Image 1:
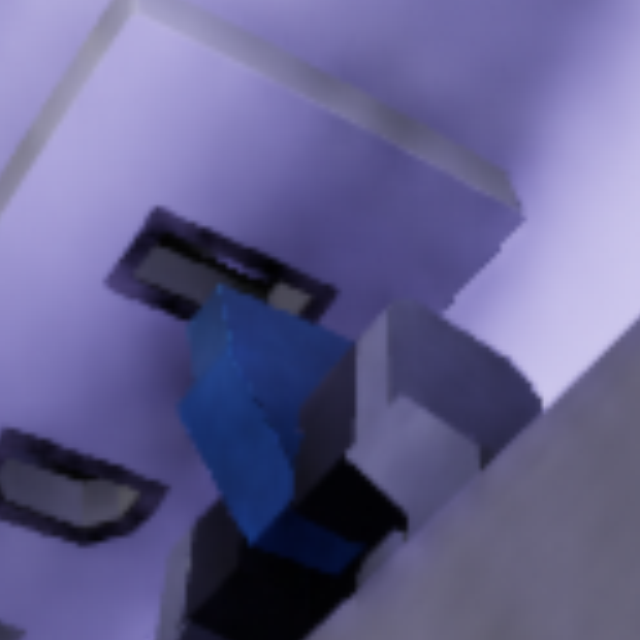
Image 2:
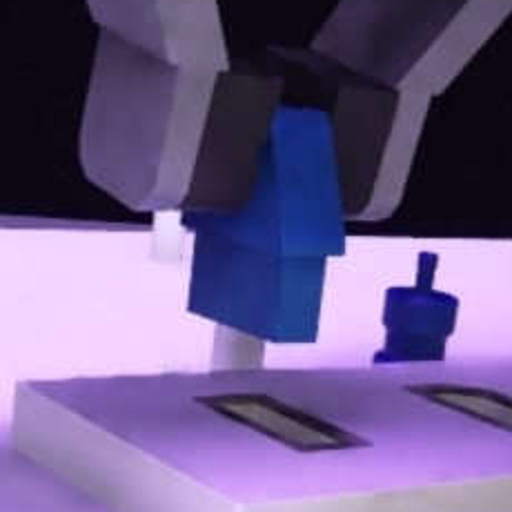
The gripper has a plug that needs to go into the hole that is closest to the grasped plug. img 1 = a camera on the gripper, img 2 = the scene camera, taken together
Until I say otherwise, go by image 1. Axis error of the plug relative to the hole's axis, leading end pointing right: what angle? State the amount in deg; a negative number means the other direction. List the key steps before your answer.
Leading end at x=279, y=337
20 mm back along its center line: x=308, y=477
If it were straight, that would be at x=305, y=476
The difference has a component of 2.9 px right
At about 10.71 px/mm, that's 2.9 / 10.71 = 0.3 mm
Its rear end leans asin(0.3 / 20) = 1° that way, so its leading end points left
=> -1
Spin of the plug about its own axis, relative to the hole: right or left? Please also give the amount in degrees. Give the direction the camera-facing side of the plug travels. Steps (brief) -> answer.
Across its leading end, its midline runs from x=202, y=305 to x=351, y=367
Matched to the hole, that would run from x=202, y=305 to x=351, y=367
So it's rolled about 0°
=> 0°
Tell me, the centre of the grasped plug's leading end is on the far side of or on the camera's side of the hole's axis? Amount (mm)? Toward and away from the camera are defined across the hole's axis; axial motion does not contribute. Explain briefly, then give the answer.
Image 1: leading end at x=279, y=337, hole at x=223, y=287
Image 2: leading end at x=249, y=326, hole at x=279, y=420
Let g be the gap along the axis, d the offset away from image 1's camera, and s the offset to the right in image 1
s ≈ 4.9 mm
In image 1 it looks 5.9 mm out along the axis: 0.63 g + 0.78 d - 0.02 s = 5.9
In image 2 it looks 11.0 mm out along the axis: 0.97 g + 0.25 d + 0.05 s = 11.0
Solving: g = 11.5 mm, d = -1.6 mm
=> Camera's side, 1.6 mm
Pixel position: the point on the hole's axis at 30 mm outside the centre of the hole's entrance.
x=254, y=485
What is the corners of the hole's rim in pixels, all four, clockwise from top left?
x=165, y=229, x=315, y=297, x=278, y=342, x=129, y=278
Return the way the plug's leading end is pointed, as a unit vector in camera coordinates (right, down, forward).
[-0.12, -0.73, 0.67]
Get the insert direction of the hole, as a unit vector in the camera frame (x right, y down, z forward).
[-0.11, -0.73, 0.67]
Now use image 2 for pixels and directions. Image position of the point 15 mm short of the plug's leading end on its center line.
x=263, y=204
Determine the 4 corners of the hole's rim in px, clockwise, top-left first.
x=211, y=401, x=257, y=398, x=351, y=441, x=303, y=445
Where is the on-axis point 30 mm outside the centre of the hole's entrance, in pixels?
x=310, y=182
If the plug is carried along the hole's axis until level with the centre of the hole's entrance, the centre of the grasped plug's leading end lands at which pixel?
x=238, y=416
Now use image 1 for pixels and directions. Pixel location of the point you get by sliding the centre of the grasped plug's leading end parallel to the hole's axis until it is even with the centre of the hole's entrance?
x=265, y=268
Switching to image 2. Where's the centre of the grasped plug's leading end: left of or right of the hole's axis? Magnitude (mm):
Left, 5.1 mm
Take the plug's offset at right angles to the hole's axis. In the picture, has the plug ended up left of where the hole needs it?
Yes
